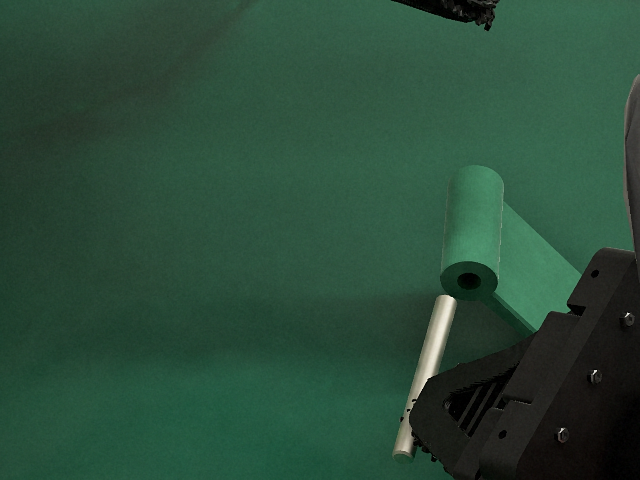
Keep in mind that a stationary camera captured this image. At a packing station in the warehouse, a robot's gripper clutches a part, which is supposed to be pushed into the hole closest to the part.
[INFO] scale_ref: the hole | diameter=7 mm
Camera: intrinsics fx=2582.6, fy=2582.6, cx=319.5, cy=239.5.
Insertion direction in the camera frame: [0.09, -0.70, 0.71]

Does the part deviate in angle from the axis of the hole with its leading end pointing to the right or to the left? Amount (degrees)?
Right, 9°

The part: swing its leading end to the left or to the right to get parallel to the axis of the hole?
Left

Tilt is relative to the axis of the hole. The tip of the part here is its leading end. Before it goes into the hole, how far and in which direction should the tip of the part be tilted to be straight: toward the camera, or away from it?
7° away from the camera
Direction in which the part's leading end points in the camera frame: [0.25, -0.76, 0.60]
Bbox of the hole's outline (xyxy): [457, 272, 481, 289]
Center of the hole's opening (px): (469, 281)
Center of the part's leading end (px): (447, 300)

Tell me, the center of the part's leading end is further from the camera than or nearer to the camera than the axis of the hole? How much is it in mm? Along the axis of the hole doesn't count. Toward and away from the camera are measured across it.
Further, 1.9 mm

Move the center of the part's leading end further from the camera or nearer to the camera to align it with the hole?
Nearer

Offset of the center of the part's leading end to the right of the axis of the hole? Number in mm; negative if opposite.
-5.8
